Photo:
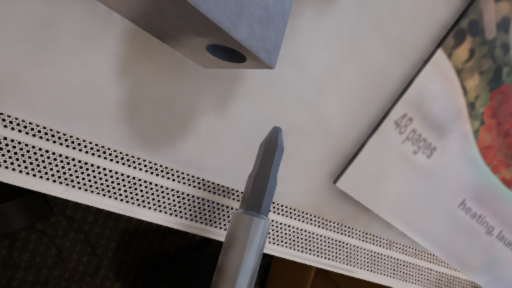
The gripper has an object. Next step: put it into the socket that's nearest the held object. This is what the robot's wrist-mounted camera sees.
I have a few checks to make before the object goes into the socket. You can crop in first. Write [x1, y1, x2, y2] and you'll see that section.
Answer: [180, 0, 460, 280]
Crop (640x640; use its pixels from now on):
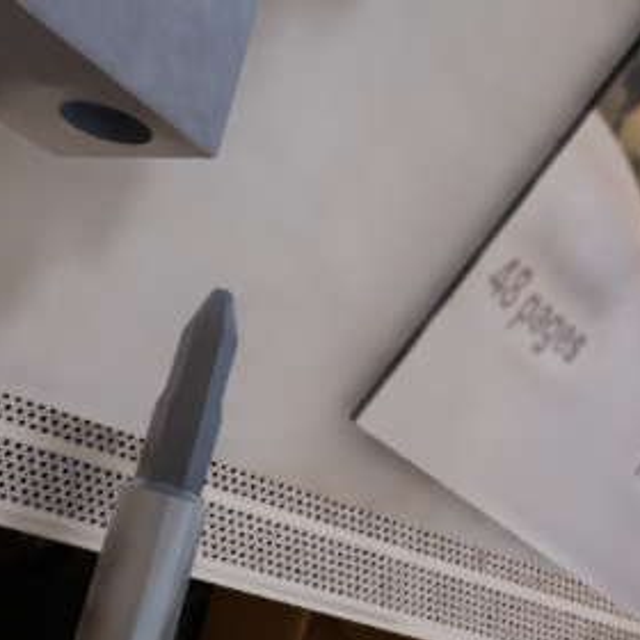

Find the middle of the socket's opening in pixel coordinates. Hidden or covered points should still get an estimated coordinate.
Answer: (105, 123)

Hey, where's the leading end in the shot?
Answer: (223, 291)

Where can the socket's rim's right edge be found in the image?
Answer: (152, 137)

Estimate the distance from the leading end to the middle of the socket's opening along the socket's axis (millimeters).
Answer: 14.2

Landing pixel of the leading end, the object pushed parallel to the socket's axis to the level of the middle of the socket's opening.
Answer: (257, 162)

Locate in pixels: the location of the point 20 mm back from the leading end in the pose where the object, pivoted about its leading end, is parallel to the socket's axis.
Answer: (172, 481)

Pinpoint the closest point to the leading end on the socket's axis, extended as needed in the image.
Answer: (67, 250)

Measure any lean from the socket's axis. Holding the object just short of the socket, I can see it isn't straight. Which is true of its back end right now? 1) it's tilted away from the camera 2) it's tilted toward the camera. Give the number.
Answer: 2

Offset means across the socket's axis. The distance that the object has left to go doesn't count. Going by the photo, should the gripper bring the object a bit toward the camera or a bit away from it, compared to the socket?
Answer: A bit away from the camera, 1.6 mm.

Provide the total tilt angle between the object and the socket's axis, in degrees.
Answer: 5
